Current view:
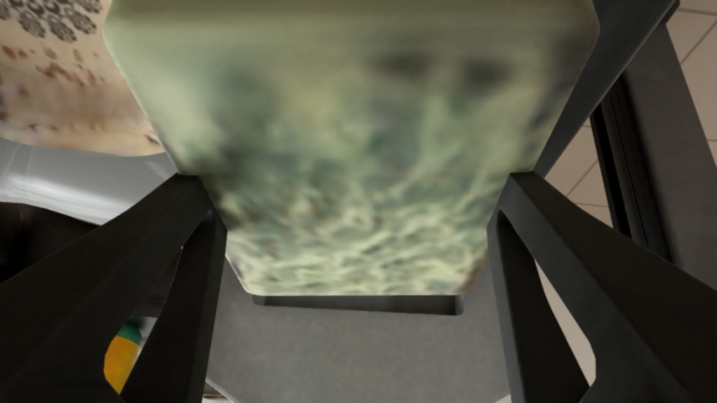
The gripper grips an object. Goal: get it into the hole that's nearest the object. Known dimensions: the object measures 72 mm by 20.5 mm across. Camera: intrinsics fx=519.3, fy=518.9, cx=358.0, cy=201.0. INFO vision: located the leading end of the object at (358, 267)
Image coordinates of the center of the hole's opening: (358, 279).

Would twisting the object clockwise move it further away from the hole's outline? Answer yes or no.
No

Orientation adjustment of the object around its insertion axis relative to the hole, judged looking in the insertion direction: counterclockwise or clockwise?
clockwise

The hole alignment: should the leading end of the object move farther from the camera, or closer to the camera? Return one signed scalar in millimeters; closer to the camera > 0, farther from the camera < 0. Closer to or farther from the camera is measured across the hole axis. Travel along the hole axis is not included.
-3.7

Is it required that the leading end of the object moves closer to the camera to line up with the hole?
No

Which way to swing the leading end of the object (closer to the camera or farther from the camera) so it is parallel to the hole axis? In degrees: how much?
Closer, 0.8 degrees
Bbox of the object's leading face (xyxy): [252, 239, 464, 297]
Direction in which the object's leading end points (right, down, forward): [0.01, 0.50, 0.87]
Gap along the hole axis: 18.6 mm
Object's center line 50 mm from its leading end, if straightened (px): (353, 186)
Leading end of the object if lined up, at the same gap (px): (357, 257)
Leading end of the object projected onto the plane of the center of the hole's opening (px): (359, 288)
